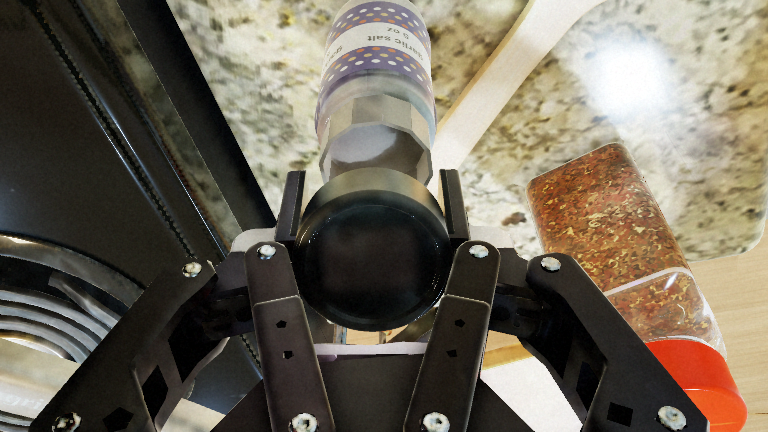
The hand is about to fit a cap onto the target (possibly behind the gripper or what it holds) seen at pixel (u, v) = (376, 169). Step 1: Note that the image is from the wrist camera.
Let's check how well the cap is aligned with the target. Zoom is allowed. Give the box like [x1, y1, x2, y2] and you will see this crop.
[290, 80, 560, 350]
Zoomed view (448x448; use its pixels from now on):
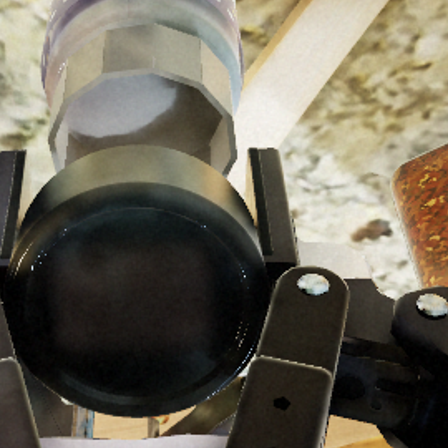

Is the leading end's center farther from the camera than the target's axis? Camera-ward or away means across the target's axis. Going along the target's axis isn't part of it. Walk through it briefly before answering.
Leading end at [140, 256], target at [143, 148]
Gap along the axis ≈ 30.7 mm
Pushed straight on, it lands at [142, 157]
Its miss has a component of 9.0 px farther from the camera
Scale that way ≈ 3.91 px/mm
Offset = 9.0 / 3.91 = 2.3 mm
So: yes

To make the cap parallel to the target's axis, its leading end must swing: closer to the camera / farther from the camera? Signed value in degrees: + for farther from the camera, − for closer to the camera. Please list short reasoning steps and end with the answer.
If it were straight, the cap would be seen about 42° from end-on
It's seen about 25° from end-on
Its tail end leans 42 - 25 = 17° closer to the camera, so its leading end points farther from the camera
So: -17

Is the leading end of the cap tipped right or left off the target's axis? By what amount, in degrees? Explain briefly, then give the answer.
Leading end at [140, 256]
20 mm back along its center line: [138, 306]
If it were straight, that would be at [138, 334]
The difference has a component of 0.7 px left
At about 5.9 px/mm, that's 0.7 / 5.9 = 0.1 mm
Its tail end leans asin(0.1 / 20) = 0° that way
So: 0°
